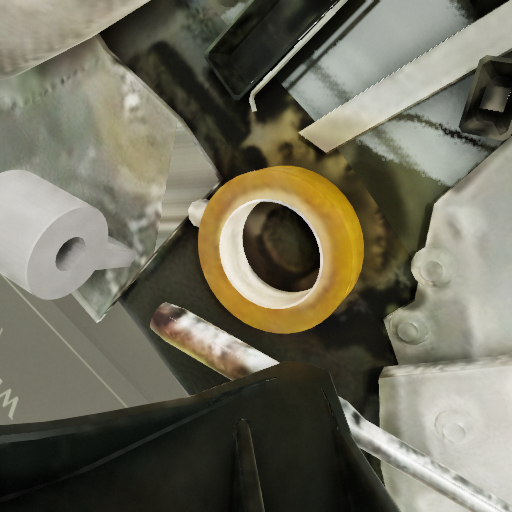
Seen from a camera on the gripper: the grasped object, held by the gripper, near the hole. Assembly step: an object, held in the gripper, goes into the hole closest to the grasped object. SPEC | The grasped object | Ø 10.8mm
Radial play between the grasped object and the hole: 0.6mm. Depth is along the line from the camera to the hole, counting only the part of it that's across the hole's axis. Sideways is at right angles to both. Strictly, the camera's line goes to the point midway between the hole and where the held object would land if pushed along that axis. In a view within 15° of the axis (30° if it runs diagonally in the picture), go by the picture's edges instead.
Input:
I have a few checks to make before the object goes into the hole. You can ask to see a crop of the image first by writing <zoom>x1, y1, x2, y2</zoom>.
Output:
<zoom>0, 140, 280, 420</zoom>
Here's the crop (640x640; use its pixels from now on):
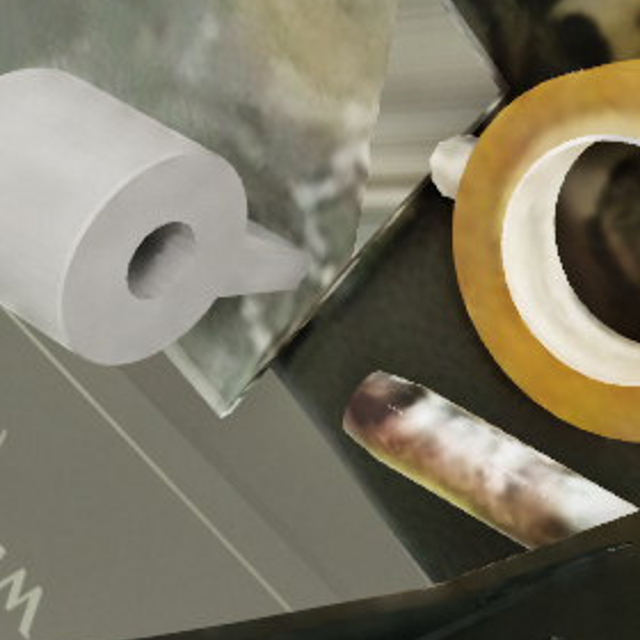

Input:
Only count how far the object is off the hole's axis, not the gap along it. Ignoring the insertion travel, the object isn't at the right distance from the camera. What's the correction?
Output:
Bring it closer to the camera.

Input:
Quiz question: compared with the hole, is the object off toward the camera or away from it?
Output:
Away from it

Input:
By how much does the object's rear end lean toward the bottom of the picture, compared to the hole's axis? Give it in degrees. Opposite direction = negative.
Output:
-1

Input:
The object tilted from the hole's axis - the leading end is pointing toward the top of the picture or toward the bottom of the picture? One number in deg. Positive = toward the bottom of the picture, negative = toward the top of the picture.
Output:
1

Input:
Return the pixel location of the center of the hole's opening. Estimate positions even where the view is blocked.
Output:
(162,260)

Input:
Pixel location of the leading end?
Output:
(365,401)

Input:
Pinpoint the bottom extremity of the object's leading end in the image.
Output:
(345,434)

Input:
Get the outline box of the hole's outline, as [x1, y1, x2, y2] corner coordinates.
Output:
[126, 221, 195, 300]

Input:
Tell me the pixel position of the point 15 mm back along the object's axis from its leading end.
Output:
(460,457)

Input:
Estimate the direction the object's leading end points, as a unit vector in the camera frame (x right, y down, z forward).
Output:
[-0.85, -0.42, 0.31]

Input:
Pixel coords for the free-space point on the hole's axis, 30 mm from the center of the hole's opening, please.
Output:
(332,363)

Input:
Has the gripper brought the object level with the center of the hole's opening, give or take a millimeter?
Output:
no

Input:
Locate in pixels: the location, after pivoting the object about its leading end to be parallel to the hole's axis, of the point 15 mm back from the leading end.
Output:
(459,459)

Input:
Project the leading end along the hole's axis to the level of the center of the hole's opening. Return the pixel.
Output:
(169,282)
